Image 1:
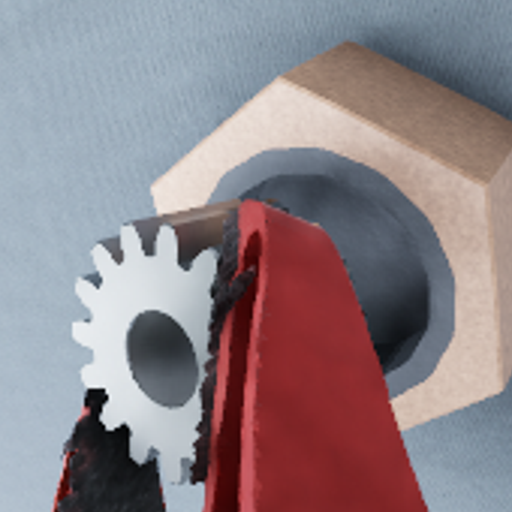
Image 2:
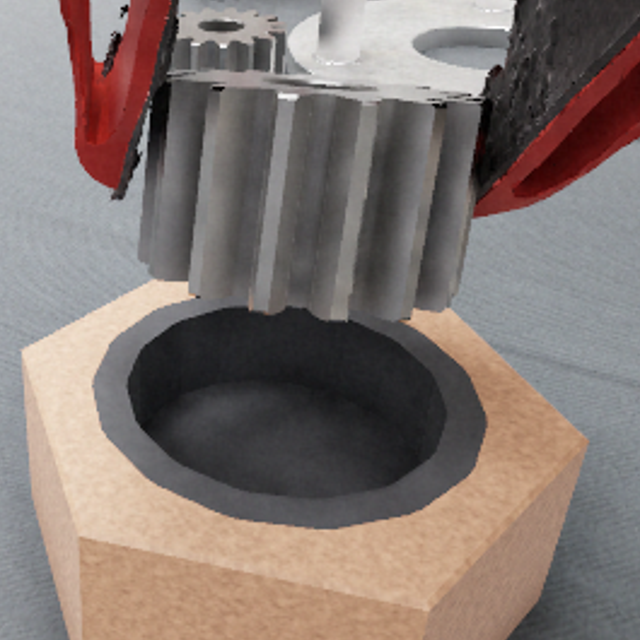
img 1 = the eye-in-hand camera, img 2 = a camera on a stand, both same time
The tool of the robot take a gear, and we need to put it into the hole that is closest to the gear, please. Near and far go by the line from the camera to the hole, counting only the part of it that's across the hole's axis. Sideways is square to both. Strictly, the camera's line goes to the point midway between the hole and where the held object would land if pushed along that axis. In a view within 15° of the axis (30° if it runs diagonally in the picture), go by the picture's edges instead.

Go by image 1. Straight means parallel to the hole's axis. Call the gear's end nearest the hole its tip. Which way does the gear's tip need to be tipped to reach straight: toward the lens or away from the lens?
Toward the lens, by 4.4°.
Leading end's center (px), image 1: (264,318)
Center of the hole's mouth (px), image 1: (318,283)
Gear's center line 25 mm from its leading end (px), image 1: (163,358)
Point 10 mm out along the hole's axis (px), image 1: (295,308)
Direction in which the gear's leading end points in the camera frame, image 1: [0.67, -0.26, 0.69]
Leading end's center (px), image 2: (292,273)
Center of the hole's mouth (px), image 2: (282,388)
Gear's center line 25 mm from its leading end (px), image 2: (317,89)
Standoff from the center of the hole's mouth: 17.8 mm
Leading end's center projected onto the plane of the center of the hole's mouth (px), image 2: (281,377)
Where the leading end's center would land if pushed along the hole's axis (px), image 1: (308,273)
